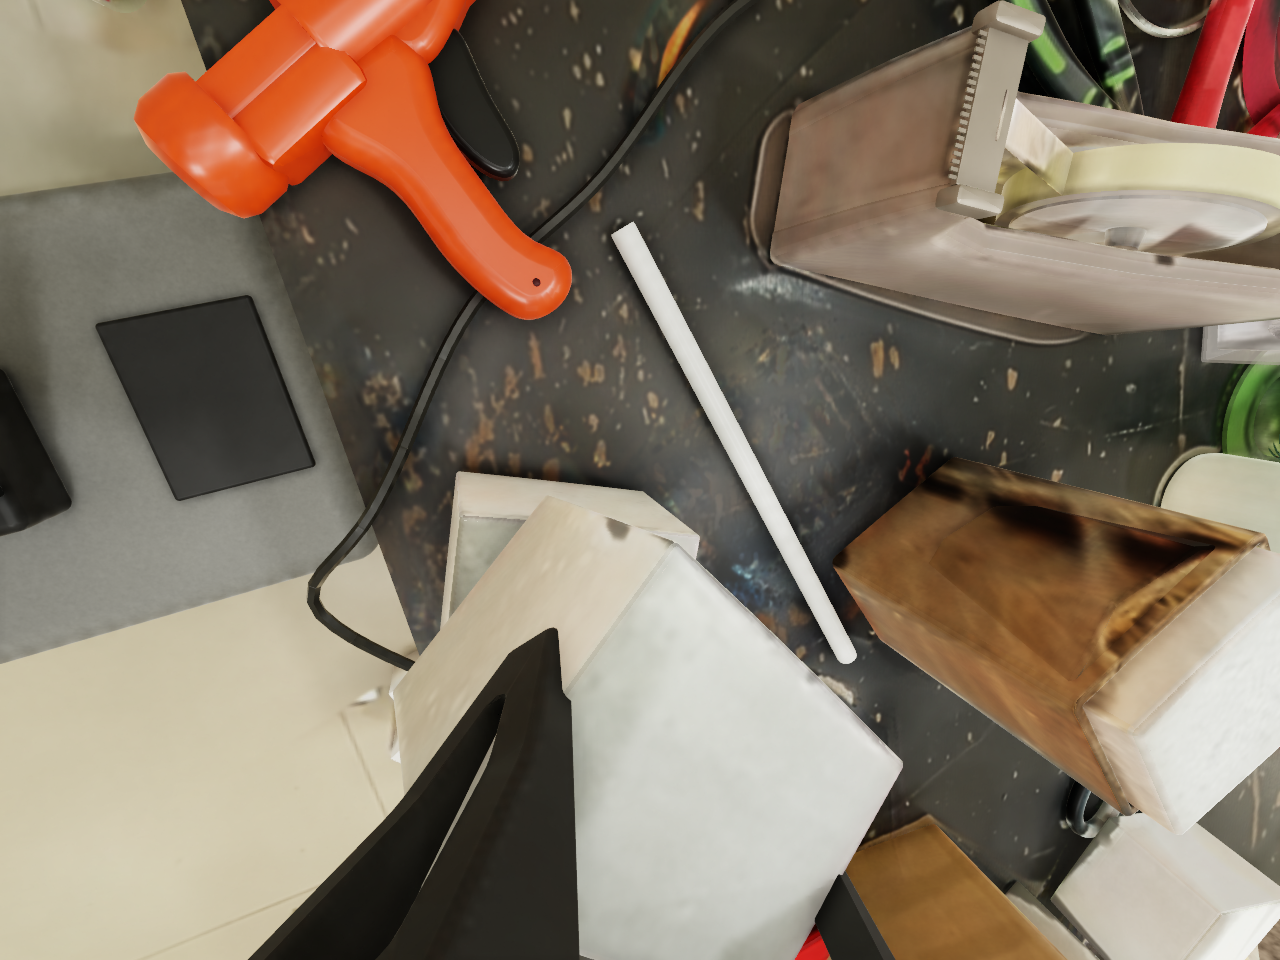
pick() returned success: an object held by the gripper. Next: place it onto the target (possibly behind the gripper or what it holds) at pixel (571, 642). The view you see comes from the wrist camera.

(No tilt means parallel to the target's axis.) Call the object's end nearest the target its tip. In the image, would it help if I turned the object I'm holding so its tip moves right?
Yes
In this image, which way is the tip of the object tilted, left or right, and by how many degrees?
Left, 10 degrees
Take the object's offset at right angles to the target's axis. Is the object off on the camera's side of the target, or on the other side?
the camera's side
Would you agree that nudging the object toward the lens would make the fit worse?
Yes
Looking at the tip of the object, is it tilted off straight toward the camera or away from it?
Away
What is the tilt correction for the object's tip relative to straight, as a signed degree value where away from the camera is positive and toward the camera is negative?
-5°
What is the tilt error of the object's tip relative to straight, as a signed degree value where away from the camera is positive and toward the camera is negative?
+5°
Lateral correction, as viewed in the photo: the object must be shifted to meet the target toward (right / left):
Right
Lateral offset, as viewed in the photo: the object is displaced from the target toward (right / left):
Left
